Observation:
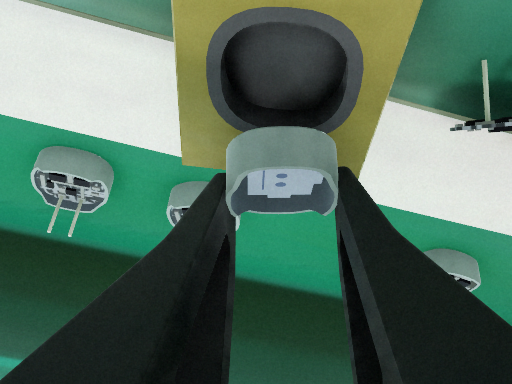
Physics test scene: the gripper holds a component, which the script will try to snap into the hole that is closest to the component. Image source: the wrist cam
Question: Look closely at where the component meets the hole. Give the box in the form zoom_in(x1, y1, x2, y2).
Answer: zoom_in(140, 0, 420, 280)
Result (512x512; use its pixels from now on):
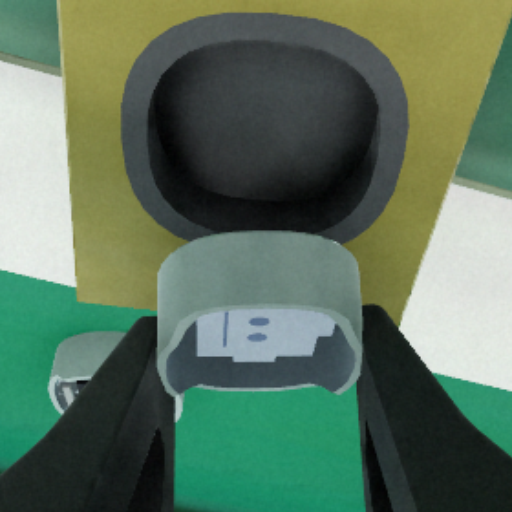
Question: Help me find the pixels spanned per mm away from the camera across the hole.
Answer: 6.0
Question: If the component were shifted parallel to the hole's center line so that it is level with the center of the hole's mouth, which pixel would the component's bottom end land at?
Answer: [262, 212]
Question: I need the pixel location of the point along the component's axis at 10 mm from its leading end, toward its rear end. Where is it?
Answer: [259, 356]
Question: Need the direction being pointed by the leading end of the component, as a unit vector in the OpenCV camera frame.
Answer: [-0.01, -0.93, 0.37]
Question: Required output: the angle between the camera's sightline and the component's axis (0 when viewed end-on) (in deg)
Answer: 64°
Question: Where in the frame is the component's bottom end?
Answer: [256, 283]
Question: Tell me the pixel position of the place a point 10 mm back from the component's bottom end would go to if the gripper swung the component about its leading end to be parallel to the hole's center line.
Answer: [251, 346]
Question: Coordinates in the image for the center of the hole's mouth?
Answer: [261, 149]
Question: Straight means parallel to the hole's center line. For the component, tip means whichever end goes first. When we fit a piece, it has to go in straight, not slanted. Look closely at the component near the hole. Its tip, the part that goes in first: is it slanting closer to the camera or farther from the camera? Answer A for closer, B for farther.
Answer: A
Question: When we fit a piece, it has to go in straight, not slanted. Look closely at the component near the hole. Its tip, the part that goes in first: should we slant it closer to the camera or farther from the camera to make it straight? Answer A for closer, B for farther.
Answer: B
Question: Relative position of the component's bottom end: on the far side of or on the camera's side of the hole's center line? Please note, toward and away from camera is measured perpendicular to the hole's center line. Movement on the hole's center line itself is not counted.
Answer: Far side
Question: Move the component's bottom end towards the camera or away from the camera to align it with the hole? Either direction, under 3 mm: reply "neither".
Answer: Towards
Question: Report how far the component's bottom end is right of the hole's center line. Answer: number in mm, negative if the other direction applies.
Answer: +0.8
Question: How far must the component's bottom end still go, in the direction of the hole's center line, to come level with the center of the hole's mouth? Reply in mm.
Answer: 12.4 mm
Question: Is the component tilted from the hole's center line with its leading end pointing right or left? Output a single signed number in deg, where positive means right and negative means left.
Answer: -6
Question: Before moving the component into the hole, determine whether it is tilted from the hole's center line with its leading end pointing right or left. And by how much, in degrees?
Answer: Left, 6°
